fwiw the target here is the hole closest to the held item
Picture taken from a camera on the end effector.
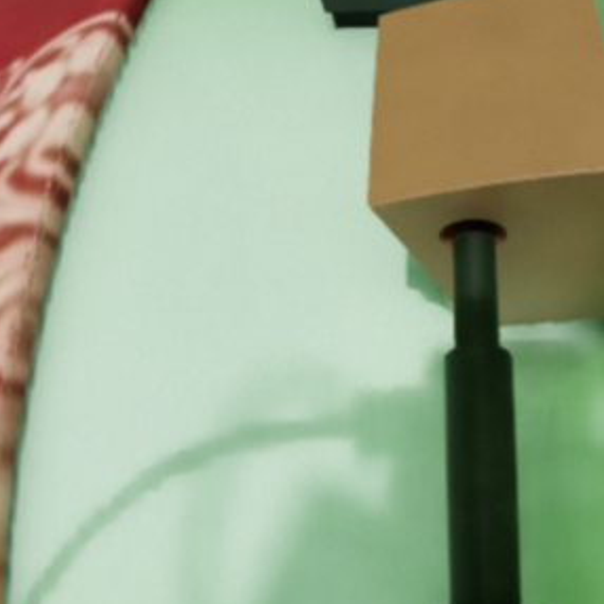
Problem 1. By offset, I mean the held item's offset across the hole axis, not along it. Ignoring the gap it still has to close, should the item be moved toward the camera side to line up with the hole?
No
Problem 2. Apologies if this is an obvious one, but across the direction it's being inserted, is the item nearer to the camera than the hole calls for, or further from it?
nearer
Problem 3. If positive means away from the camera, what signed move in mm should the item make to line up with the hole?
+5.5 mm
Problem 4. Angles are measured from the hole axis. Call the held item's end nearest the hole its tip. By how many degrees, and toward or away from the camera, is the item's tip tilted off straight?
2 degrees, away from the camera.
